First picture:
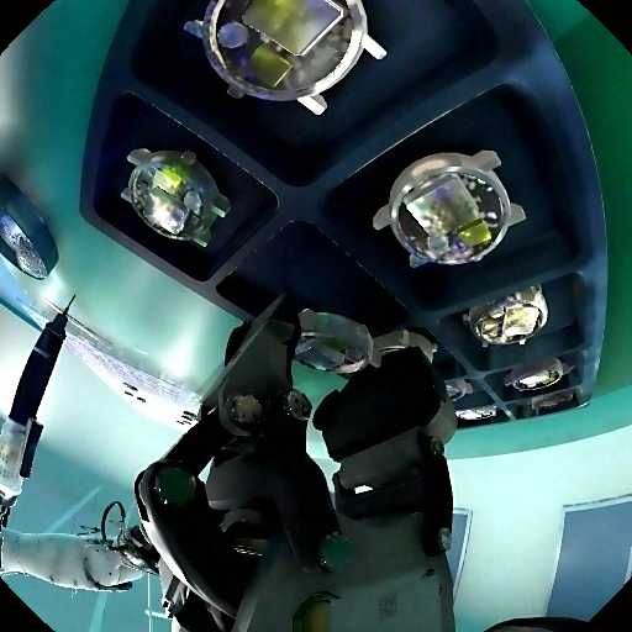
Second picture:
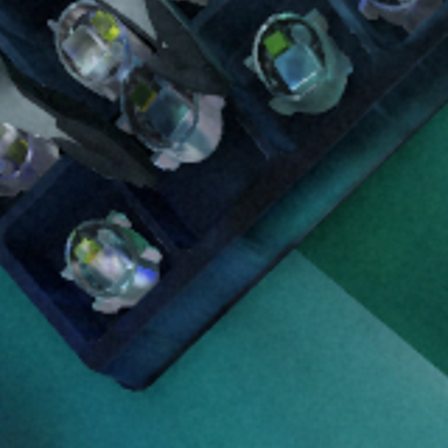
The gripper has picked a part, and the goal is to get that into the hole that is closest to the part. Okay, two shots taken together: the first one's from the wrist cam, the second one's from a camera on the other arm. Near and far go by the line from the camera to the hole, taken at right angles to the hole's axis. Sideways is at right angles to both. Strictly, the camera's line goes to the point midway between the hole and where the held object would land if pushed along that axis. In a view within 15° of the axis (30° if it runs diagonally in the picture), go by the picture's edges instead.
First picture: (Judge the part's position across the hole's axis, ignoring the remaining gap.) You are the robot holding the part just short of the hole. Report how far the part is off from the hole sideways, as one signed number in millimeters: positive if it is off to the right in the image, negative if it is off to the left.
+11.9 mm
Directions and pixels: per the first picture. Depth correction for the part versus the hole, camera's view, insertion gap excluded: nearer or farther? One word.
nearer
